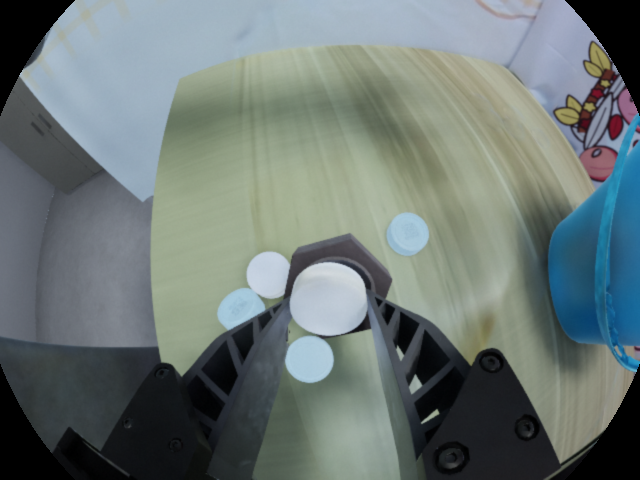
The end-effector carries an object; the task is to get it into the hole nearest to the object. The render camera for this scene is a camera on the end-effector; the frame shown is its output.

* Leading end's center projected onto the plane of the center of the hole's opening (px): x=329, y=288
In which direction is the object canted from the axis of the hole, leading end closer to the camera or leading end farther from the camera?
Closer
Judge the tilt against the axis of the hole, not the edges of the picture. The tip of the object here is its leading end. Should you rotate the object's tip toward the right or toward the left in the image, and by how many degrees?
Toward the right, 3°
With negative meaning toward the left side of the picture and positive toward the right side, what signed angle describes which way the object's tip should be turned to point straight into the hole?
+3°
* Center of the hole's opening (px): x=335, y=294
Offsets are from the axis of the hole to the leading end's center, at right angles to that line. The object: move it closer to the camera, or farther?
Farther
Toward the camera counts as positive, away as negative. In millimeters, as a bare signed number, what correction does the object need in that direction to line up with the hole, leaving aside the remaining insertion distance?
-3
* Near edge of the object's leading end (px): x=332, y=262
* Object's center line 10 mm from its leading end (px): x=328, y=307
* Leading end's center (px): x=329, y=292
